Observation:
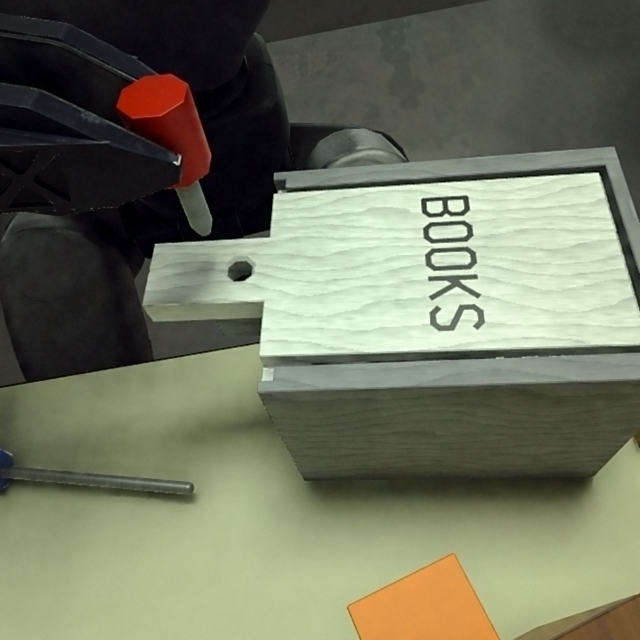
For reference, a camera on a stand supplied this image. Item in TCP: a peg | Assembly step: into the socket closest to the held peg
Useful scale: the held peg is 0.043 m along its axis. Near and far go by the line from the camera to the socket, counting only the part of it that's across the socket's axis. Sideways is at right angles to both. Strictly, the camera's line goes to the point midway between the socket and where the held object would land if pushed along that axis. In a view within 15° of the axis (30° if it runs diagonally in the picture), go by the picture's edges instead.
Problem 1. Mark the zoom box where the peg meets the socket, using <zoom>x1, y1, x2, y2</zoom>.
<zoom>160, 180, 310, 330</zoom>
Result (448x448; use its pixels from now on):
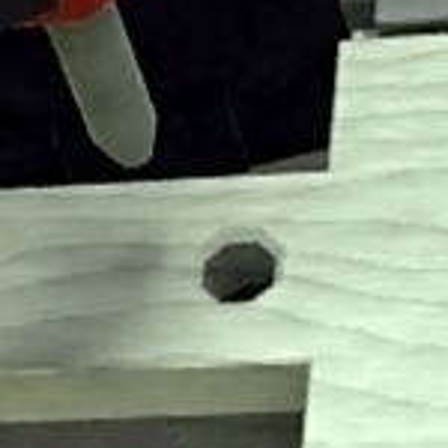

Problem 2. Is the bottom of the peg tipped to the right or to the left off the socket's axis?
left

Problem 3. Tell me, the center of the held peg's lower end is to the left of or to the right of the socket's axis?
left

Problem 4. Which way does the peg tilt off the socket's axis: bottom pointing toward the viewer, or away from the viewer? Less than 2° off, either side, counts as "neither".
toward

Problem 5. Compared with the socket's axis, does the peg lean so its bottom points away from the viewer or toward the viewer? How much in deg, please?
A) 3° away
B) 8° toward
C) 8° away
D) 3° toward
D

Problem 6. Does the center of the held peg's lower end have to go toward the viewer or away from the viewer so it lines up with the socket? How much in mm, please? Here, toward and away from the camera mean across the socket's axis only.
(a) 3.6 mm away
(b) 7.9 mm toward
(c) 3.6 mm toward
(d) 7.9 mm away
b

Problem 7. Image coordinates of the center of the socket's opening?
(236, 266)

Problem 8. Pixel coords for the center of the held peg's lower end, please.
(135, 156)

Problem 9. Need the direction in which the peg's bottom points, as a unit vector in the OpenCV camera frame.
[0.11, 0.56, 0.82]

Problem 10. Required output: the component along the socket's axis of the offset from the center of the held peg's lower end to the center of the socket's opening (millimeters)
10.7
